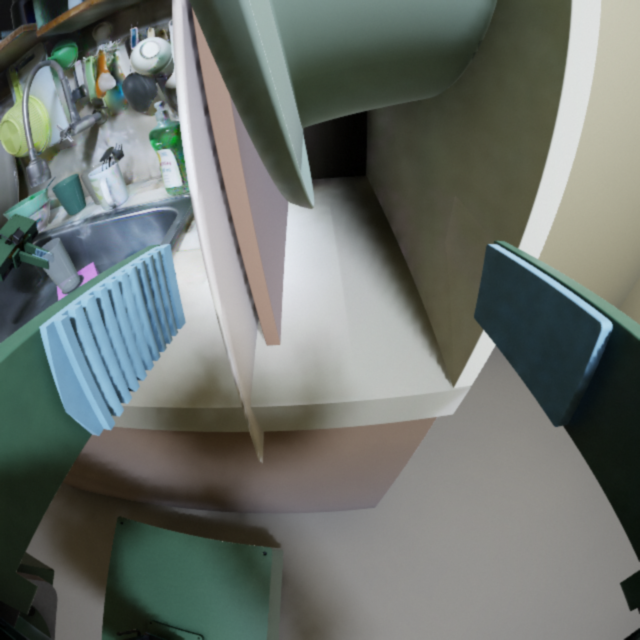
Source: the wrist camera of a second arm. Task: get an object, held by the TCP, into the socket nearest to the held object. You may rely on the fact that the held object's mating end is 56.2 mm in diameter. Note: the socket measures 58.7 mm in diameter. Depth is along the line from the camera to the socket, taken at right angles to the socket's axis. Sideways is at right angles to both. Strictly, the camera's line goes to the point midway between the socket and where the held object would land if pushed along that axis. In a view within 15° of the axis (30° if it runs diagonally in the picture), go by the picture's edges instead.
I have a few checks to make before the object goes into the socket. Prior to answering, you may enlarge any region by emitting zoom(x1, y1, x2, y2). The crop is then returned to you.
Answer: zoom(10, 210, 110, 310)
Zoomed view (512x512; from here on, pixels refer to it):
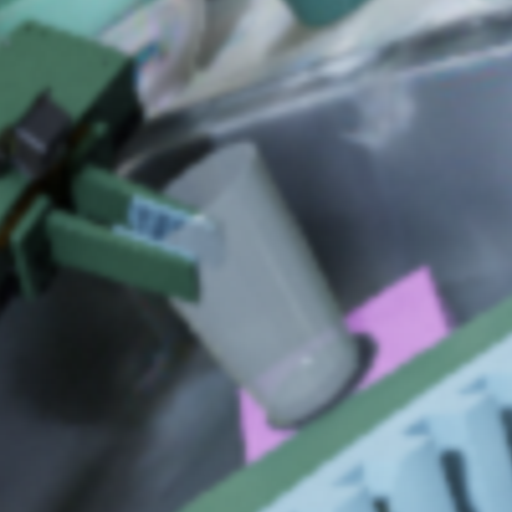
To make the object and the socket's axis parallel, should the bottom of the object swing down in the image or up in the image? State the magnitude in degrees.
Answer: down, 2°
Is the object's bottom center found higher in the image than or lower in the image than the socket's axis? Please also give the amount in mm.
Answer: Hard to tell from this view: somewhere between 6.0 mm higher and 5.0 mm lower. A closer look or another angle would help.
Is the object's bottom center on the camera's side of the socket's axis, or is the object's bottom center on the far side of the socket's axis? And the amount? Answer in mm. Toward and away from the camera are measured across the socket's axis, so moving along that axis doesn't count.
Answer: Can't tell exactly from this view: somewhere between 13.0 mm to the camera's side and 11.0 mm to the far side. I'd look again from closer, or from another side.
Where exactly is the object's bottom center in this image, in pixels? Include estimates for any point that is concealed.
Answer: (315, 383)
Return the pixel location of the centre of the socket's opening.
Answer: (321, 381)
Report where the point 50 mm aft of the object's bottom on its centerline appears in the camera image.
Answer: (259, 301)
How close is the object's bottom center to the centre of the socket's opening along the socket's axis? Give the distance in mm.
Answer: Unclear at this size: about 0 to 64 mm. A closer look would settle it.
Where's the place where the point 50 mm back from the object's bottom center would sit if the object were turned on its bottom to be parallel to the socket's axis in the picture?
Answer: (262, 300)
